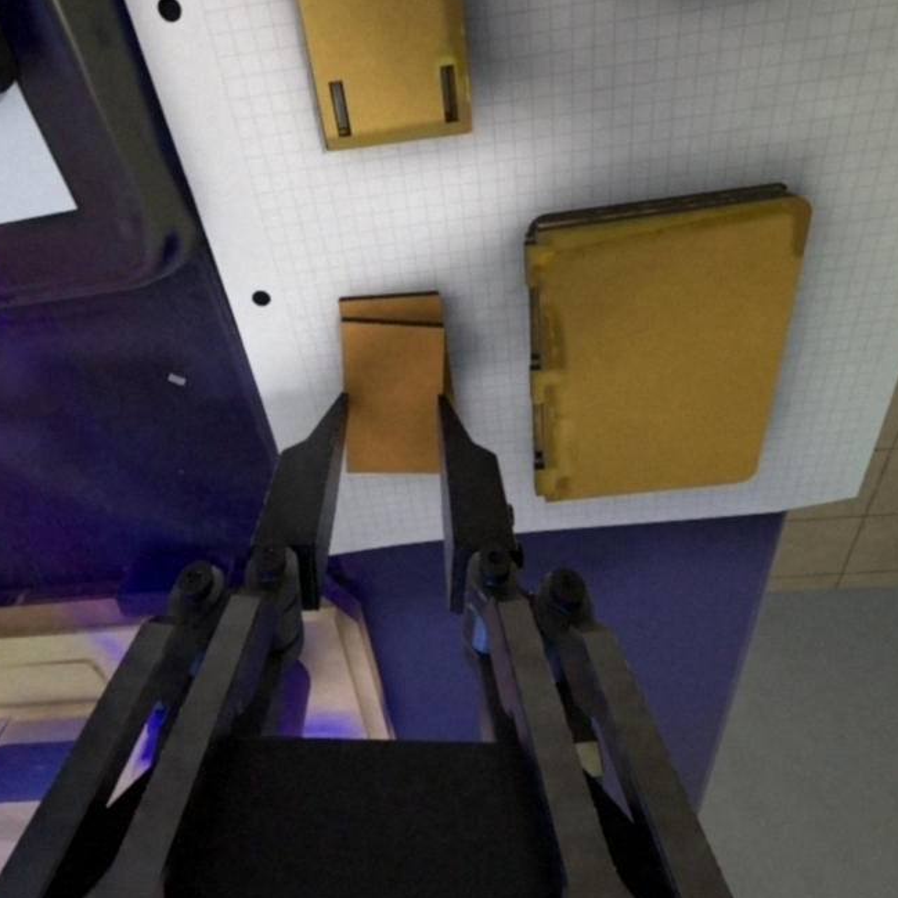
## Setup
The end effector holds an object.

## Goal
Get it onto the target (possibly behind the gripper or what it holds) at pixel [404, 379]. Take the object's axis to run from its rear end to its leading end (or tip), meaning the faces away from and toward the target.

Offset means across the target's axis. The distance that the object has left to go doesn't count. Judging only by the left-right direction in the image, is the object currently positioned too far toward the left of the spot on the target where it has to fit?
Yes

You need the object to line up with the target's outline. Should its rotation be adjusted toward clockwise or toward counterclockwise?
It should be adjusted toward counterclockwise.

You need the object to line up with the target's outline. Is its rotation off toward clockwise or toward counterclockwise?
It's off toward clockwise.

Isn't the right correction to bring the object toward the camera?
Yes
